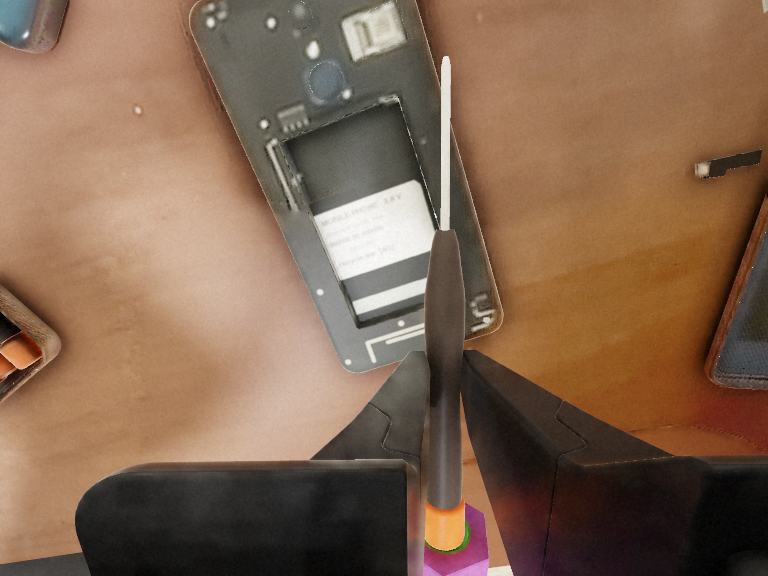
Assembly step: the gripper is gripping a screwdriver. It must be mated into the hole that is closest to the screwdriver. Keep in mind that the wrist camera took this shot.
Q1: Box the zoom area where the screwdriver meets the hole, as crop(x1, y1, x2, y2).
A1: crop(360, 376, 560, 576)
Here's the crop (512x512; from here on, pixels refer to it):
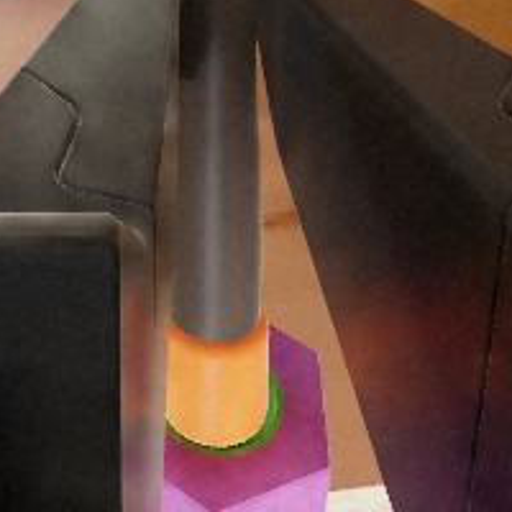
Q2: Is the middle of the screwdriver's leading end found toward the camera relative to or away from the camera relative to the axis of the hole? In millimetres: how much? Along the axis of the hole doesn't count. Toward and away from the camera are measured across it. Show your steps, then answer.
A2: Leading end at [213, 409], hole at [213, 390]
Gap along the axis ≈ 2.1 mm
Pushed straight in, it lands at [211, 423]
Its miss has a component of 33.0 px toward the camera
Scale that way ≈ 7.97 px/mm
Offset = 33.0 / 7.97 = 4.1 mm
=> Toward, 4.1 mm
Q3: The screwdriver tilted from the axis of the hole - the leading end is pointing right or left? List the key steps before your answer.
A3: Leading end at [213, 409]
30 mm back along its center line: [214, 159]
If it were straight, that would be at [237, 187]
The difference has a component of 26.5 px left
At about 10.13 px/mm, that's 26.5 / 10.13 = 2.6 mm
Its tail end leans asin(2.6 / 30) = 5° that way, so its leading end points right
=> Right
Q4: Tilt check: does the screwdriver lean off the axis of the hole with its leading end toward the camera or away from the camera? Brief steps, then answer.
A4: If it were straight, the screwdriver would be seen about 40° from end-on
It's seen about 47° from end-on
Its tail end leans 47 - 40 = 7° away from the camera, so its leading end points toward the camera
=> Toward
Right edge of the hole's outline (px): [277, 404]
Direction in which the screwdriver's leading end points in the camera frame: [0.03, 0.98, 0.20]
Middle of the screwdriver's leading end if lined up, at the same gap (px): [215, 376]
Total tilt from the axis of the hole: 9 degrees
